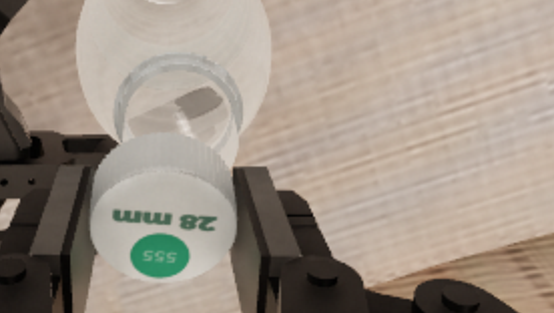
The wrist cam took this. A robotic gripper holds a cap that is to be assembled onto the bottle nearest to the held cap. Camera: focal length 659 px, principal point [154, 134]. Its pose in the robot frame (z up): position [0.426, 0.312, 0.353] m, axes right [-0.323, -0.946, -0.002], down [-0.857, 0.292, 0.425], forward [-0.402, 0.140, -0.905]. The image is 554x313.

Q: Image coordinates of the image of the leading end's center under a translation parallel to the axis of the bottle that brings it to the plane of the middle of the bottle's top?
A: [162, 175]
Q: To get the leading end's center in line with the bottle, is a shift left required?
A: No
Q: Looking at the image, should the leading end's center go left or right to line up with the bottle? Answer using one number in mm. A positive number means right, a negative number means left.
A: 4
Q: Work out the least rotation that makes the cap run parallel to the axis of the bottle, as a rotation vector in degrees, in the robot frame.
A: [2, 6, 0]
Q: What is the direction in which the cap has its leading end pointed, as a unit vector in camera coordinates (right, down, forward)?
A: [0.00, -0.53, 0.85]
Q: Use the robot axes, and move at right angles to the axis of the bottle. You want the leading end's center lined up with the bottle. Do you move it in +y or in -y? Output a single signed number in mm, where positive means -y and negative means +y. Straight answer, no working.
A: 6
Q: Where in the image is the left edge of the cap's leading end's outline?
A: [92, 194]
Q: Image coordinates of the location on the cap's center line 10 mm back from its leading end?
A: [163, 220]
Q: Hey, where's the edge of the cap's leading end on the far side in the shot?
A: [165, 245]
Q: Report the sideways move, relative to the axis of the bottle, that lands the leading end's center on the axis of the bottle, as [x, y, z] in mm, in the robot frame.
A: [6.1, -6.3, 0.0]
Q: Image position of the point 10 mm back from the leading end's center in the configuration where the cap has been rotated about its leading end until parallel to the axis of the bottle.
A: [163, 215]
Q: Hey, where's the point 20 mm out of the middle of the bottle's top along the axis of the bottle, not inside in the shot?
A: [183, 189]
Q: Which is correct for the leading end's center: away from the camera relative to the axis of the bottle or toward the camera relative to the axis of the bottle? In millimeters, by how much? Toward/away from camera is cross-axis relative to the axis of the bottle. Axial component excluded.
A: Away, 8 mm
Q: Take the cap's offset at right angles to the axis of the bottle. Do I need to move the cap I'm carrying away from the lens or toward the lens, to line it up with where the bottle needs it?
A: I need to move it toward the lens.
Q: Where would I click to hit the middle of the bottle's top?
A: [180, 144]
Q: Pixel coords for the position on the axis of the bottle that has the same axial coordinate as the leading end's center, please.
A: [181, 159]
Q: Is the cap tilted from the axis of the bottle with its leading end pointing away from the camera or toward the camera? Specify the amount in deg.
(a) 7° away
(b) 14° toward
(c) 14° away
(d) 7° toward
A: d
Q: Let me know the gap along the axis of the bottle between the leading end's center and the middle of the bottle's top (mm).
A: 7 mm
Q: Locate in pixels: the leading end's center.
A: [162, 191]
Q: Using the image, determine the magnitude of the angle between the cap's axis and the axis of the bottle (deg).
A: 7°
